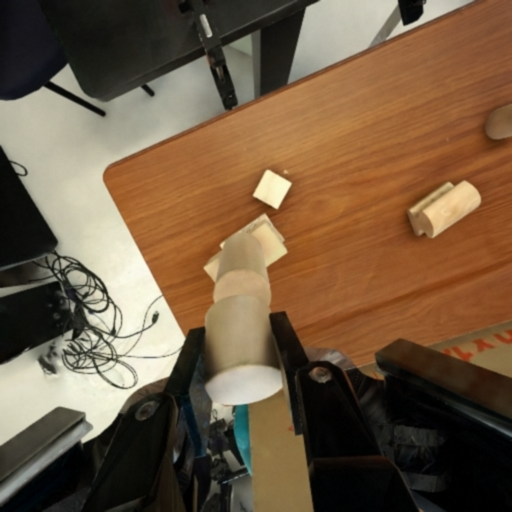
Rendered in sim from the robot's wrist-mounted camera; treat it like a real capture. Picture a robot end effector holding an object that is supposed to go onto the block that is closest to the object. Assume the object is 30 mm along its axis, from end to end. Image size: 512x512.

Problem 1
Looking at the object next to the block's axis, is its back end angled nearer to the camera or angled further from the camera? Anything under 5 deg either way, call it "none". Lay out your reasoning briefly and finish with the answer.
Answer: Leading end at (238, 316)
30 mm back along its center line: (245, 387)
If it were straight, that would be at (230, 363)
The difference has a component of 27.8 px further from the camera
At about 2.56 px/mm, that's 27.8 / 2.56 = 10.9 mm
Its back end leans asin(10.9 / 30) = 21° that way, so its leading end points nearer to the camera
Final answer: further
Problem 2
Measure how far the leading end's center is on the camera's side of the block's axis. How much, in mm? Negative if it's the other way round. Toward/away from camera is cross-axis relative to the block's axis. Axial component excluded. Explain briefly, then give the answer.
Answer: Leading end at (238, 316), block at (242, 296)
Gap along the axis ≈ 22.3 mm
Pushed straight on, it lands at (242, 295)
Its miss has a component of 1.1 px nearer to the camera
Scale that way ≈ 1.73 px/mm
Offset = 1.1 / 1.73 = 0.6 mm
Final answer: 0.6
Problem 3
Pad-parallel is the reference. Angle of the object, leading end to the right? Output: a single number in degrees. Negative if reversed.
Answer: 0
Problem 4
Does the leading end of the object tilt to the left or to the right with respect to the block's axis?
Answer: left
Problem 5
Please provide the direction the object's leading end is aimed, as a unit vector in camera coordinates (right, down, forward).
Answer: [-0.14, -0.61, 0.78]
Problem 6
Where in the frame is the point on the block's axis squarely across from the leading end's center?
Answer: (238, 317)
